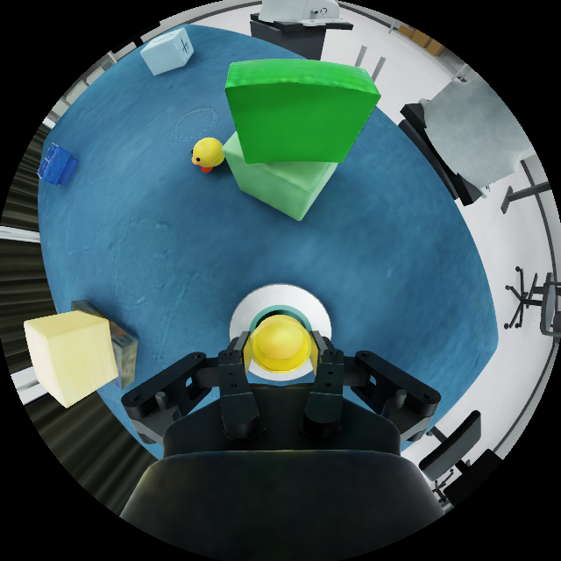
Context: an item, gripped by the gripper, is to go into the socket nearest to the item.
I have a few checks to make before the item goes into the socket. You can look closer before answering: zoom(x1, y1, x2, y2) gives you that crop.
zoom(240, 290, 340, 390)
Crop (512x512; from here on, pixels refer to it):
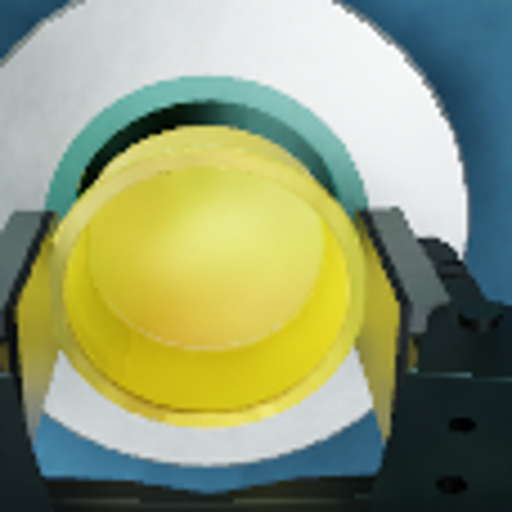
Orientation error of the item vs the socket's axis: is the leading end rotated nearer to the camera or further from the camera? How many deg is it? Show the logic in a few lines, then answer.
Leading end at (205, 245)
10 mm back along its center line: (206, 272)
If it were straight, that would be at (206, 265)
The difference has a component of 7.9 px further from the camera
At about 6.14 px/mm, that's 7.9 / 6.14 = 1.3 mm
Its rear end leans asin(1.3 / 10) = 7° that way, so its leading end points nearer to the camera
=> 7° nearer
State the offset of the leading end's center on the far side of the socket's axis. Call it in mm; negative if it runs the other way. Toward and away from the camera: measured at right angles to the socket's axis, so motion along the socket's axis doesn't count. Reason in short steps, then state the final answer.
Leading end at (205, 245), socket at (207, 236)
Gap along the axis ≈ 4.1 mm
Pushed straight in, it lands at (205, 237)
Its miss has a component of 0.6 px further from the camera
Scale that way ≈ 5.72 px/mm
Offset = 0.6 / 5.72 = 0.1 mm
=> 0.1
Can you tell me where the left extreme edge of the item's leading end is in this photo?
(77, 247)
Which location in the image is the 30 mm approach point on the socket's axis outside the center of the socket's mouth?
(209, 301)
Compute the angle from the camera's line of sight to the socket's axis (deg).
17
